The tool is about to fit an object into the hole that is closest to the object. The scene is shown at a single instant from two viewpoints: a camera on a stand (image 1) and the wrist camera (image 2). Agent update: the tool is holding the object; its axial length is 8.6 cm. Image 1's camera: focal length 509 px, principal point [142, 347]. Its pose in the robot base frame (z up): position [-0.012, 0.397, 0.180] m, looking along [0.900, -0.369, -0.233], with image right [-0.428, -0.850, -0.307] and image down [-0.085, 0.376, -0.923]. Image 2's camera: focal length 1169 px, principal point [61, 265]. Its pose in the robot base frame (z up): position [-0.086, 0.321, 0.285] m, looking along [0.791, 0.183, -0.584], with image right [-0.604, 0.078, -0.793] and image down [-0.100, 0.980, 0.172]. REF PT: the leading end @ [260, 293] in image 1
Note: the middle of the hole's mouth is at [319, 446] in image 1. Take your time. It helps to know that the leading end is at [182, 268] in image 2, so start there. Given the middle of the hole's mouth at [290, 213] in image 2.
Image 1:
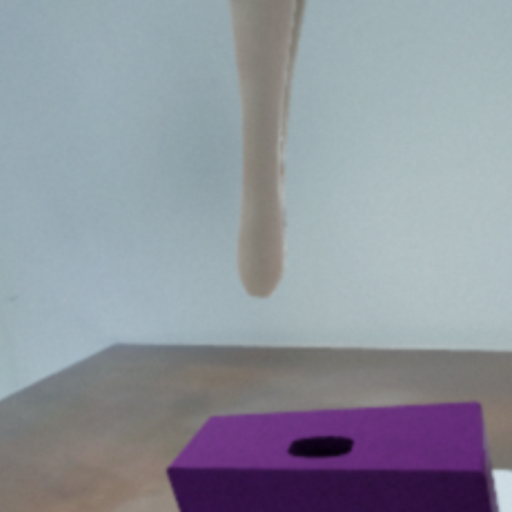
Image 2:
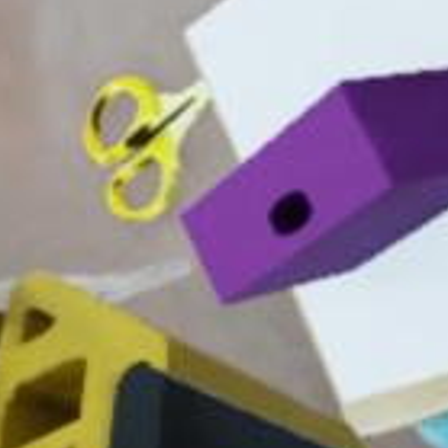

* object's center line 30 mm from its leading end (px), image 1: [267, 32]
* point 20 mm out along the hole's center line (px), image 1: [288, 324]
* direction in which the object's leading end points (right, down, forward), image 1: [0.09, 0.86, 0.50]
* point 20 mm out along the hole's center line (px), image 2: [203, 232]
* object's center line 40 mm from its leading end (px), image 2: [34, 312]
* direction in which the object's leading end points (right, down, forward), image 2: [0.54, -0.14, 0.83]
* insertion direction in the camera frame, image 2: [0.79, -0.17, 0.58]
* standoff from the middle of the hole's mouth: 26 mm
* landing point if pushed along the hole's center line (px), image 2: [298, 241]
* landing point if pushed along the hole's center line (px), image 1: [305, 463]

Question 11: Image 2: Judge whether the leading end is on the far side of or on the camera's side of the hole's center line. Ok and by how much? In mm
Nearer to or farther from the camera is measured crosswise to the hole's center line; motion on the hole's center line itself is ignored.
0 mm

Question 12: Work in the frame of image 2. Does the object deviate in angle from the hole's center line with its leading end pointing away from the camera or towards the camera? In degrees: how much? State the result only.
away, 20 degrees
